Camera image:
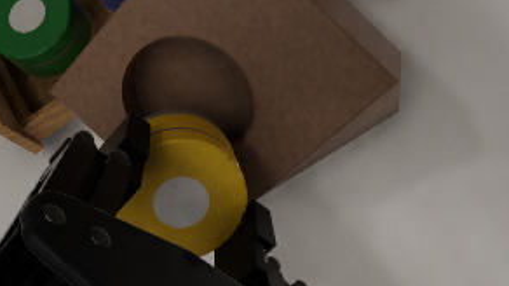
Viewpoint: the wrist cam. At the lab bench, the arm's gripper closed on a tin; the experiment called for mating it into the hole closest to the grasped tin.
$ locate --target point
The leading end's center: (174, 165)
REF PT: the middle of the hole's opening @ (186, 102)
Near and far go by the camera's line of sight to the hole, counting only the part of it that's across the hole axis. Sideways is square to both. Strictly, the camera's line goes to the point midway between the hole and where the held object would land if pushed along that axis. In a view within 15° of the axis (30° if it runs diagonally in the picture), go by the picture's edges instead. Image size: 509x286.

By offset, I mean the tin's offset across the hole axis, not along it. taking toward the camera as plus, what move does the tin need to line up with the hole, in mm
+17 mm

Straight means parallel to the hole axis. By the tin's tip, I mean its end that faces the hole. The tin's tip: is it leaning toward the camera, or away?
away

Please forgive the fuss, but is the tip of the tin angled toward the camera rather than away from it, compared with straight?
No

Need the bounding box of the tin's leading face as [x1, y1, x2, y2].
[115, 109, 232, 218]

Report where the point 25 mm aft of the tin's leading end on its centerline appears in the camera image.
(180, 199)

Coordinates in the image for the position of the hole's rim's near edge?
(222, 49)

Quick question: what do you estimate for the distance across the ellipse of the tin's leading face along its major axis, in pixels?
118 px

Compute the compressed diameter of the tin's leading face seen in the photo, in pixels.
108 px

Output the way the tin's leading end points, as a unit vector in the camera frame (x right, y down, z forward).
[-0.11, -0.33, 0.94]

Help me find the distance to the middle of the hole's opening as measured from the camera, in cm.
22.5 cm

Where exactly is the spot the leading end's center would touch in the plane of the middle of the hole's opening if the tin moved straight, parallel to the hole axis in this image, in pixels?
(182, 153)

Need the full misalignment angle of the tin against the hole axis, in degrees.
23°
